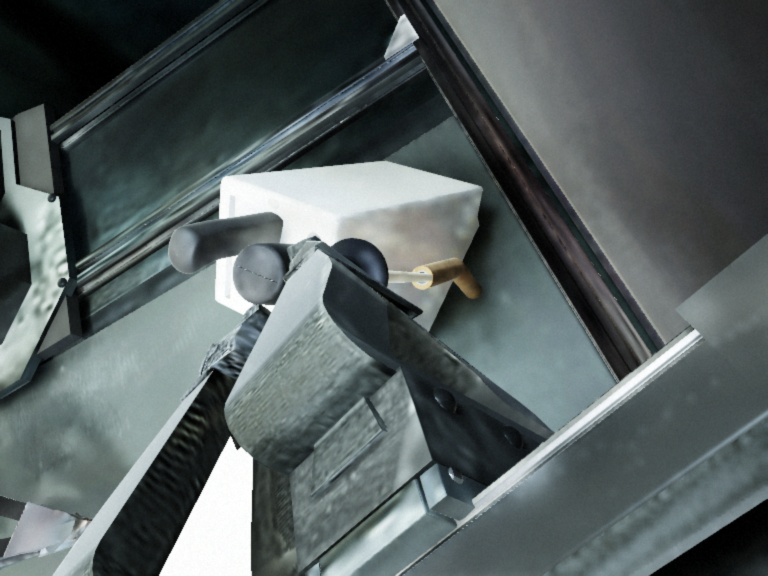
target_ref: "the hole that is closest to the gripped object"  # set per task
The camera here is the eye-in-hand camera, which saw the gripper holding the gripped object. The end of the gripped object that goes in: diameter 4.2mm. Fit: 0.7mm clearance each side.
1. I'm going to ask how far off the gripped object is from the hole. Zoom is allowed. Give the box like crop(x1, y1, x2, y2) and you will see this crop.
crop(380, 220, 480, 320)
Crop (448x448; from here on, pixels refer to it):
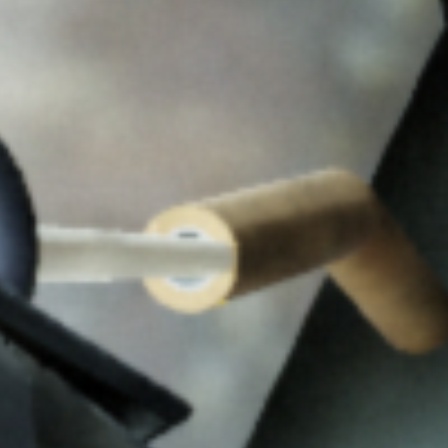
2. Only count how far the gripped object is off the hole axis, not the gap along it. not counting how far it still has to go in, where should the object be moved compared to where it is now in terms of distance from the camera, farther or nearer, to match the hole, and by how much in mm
farther, 4.2 mm
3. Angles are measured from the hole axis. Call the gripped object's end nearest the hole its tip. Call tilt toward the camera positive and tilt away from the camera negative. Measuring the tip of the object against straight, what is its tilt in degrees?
-3°
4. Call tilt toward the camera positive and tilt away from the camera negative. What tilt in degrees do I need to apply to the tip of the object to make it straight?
+3°
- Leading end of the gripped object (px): (219, 258)
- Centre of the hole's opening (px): (187, 259)
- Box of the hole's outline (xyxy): [161, 231, 214, 287]
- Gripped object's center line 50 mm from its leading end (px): (32, 254)
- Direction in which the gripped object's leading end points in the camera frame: [0.38, -0.01, 0.93]
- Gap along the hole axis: 2.6 mm
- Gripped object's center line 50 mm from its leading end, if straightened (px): (24, 319)
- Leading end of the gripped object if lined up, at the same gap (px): (179, 261)
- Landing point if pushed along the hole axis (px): (227, 255)
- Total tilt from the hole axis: 6°
